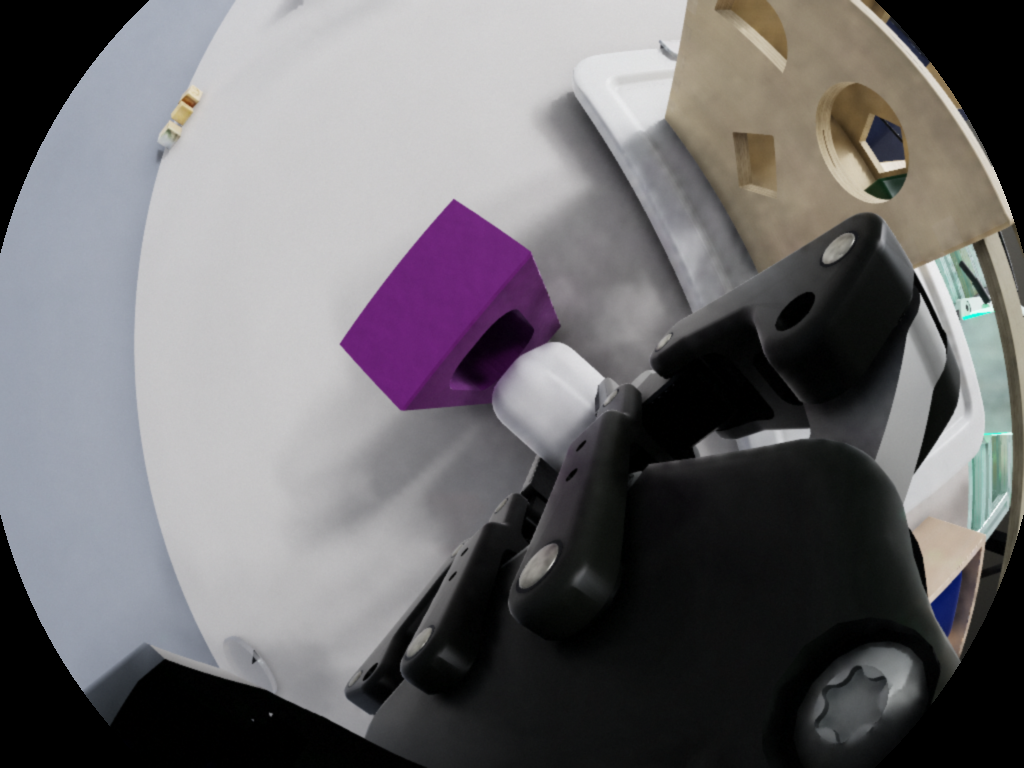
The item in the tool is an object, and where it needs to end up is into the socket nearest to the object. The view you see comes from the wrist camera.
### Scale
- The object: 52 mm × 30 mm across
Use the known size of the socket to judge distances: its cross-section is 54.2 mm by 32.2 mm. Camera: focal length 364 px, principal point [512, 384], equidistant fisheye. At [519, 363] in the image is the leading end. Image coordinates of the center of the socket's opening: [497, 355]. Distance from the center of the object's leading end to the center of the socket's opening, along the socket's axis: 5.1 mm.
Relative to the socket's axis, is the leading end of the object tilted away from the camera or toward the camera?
Toward
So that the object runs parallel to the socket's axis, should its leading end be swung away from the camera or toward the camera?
Away
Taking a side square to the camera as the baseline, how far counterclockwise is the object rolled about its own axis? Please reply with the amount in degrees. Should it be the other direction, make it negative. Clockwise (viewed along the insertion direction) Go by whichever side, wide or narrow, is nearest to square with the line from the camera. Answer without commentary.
+17
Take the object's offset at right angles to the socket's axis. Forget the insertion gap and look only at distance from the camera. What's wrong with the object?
Too far from the camera.
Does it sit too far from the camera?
Yes.
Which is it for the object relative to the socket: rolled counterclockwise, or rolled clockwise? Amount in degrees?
Counterclockwise, 13°
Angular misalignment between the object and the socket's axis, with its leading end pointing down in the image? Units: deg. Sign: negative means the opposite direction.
-1
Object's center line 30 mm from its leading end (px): [577, 415]
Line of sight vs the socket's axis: 75°
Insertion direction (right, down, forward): [-0.74, -0.65, 0.17]
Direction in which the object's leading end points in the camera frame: [-0.74, -0.67, 0.08]
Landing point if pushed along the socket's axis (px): [509, 354]
